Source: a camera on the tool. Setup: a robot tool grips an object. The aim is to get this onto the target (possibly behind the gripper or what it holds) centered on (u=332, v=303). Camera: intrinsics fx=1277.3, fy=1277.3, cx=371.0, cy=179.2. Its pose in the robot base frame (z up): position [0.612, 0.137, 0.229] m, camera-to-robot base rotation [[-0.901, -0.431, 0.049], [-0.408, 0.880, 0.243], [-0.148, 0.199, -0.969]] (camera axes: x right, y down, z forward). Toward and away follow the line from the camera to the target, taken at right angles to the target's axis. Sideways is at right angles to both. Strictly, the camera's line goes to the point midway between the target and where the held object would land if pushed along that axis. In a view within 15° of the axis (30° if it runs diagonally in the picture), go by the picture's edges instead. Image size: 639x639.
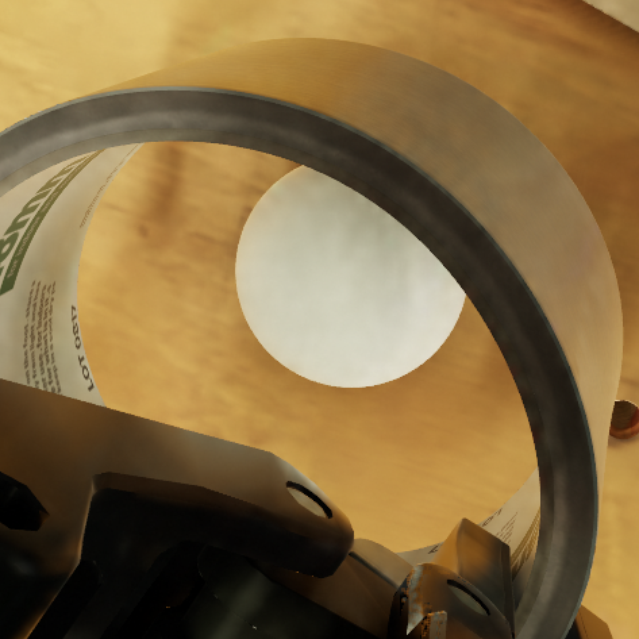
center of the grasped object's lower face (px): (316, 322)
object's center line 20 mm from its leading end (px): (274, 368)
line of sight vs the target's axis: 20°
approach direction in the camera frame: [0.15, -0.20, 0.97]
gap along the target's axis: 0.6 cm
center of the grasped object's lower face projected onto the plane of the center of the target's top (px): (323, 310)
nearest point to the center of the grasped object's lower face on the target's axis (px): (325, 314)
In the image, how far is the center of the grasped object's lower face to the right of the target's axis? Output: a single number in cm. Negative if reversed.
-0.1
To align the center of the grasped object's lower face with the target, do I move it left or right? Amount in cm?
0.1 cm right
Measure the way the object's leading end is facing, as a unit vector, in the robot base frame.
[-0.08, -0.06, -0.99]
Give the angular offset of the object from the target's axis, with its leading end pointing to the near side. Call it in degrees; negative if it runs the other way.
4
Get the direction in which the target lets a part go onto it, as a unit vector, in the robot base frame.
[0.00, 0.00, -1.00]
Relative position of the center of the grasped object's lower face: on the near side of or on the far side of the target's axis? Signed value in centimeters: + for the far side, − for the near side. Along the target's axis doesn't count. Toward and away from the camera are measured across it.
0.2
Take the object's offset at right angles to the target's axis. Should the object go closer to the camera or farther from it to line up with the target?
Closer
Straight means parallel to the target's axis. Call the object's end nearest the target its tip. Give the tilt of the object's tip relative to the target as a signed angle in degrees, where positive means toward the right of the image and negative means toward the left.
+4°
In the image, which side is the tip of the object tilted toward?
Right
